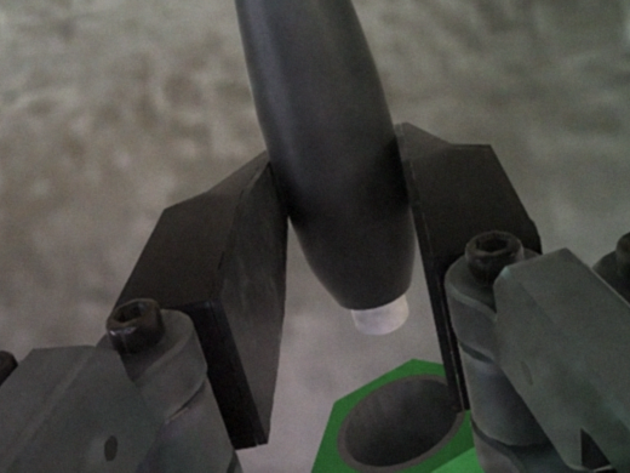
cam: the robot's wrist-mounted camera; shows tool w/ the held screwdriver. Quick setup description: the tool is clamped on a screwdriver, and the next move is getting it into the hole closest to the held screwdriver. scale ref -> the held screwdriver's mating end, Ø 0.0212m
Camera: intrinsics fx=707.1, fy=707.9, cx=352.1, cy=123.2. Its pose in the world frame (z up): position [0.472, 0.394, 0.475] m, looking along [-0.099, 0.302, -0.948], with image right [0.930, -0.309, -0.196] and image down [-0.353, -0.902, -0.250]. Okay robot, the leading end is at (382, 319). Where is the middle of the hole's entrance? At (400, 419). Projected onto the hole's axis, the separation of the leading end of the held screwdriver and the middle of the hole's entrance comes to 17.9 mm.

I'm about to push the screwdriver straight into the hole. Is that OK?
Not yet. Tilt the screwdriver's back end 5.8 degrees to the left and 6.5 degrees away from the viewer, pivoting on its leading end. Shift the screwdriver 4.3 mm to the left and 4.4 mm toward the viewer. Then guide it straight in.
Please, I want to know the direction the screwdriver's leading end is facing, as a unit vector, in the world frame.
[-0.12, -0.81, -0.58]
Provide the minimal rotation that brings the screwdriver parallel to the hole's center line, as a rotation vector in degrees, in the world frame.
[-5, -4, 6]
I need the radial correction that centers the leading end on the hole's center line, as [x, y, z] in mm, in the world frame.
[-3.3, -2.6, 4.4]
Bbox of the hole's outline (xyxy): [345, 379, 458, 466]
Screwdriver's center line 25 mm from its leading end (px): (348, 202)
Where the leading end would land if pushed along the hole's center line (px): (415, 397)
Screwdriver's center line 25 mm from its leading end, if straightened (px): (332, 202)
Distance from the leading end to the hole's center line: 6.1 mm
